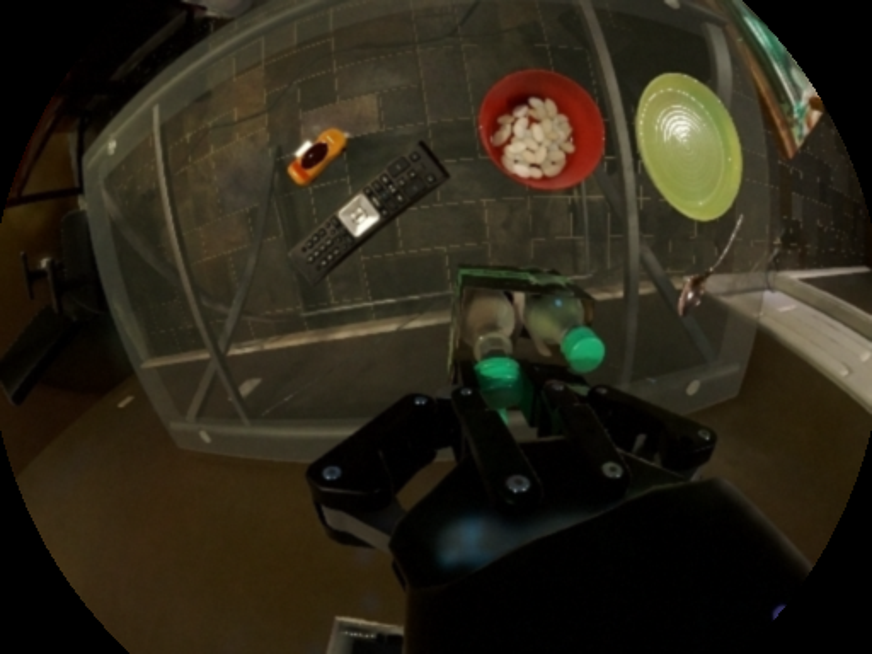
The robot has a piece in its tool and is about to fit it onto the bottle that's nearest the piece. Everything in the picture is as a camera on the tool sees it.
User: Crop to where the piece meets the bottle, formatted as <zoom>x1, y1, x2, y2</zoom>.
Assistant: <zoom>400, 260, 580, 440</zoom>
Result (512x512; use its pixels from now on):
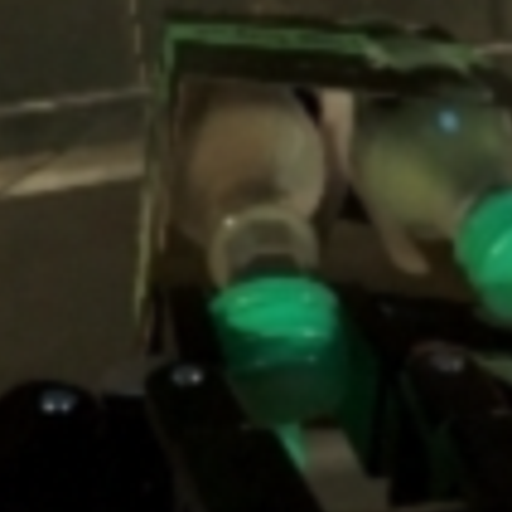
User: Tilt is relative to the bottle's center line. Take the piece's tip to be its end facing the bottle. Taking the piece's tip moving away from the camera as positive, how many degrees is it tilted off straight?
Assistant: -27°
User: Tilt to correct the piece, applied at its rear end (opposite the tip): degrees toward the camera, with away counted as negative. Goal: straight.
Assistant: 27°
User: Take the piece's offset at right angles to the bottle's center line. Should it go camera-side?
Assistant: No.
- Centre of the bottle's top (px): (271, 287)
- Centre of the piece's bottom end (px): (269, 315)
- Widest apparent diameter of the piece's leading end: 141 px
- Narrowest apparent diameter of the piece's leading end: 73 px
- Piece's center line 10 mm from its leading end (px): (275, 363)
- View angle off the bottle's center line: 30°
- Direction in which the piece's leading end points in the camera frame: [0.00, -0.77, 0.64]
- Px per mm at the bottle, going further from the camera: 4.0
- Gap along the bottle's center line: 28 mm
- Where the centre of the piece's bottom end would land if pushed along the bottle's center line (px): (253, 245)
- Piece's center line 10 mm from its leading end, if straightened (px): (275, 345)
